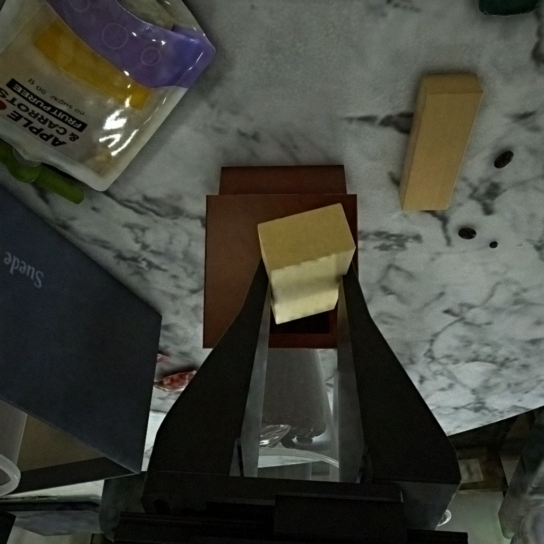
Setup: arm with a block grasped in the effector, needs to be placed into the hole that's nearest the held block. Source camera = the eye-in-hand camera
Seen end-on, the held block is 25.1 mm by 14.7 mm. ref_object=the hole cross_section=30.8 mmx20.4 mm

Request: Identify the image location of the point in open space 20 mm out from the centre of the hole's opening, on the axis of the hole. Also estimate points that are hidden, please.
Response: (297, 305)
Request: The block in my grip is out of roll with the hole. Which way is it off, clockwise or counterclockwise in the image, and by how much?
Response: Counterclockwise, by 15°.
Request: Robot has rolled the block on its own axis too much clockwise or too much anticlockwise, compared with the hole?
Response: anticlockwise
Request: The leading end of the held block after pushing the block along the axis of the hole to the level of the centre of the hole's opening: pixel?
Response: (300, 301)
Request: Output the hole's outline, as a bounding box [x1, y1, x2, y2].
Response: [260, 285, 333, 333]
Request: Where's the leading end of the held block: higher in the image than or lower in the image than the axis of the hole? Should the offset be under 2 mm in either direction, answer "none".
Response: higher
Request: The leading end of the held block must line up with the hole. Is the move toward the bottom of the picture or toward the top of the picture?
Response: down
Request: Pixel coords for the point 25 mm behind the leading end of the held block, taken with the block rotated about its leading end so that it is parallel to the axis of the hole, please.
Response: (301, 294)
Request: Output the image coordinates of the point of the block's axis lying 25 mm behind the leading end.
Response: (302, 283)
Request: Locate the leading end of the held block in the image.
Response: (300, 300)
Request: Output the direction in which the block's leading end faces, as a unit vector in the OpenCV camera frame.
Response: [0.03, 0.30, 0.95]
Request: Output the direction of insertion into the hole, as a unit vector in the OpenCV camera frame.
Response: [0.04, 0.15, 0.99]
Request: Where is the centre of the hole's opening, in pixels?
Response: (297, 309)
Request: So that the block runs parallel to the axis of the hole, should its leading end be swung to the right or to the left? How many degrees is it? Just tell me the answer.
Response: 0°
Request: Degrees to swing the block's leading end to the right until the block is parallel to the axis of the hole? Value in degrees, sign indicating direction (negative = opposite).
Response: 0
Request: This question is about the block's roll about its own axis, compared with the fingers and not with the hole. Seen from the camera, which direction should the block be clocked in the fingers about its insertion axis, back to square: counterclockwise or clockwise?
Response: clockwise
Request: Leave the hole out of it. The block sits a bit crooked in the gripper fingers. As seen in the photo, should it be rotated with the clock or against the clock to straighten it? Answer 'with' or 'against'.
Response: with
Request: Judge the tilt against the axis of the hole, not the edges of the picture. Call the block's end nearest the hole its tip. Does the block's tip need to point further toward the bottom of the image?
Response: No
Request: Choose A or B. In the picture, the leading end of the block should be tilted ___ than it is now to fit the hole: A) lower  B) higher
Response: B
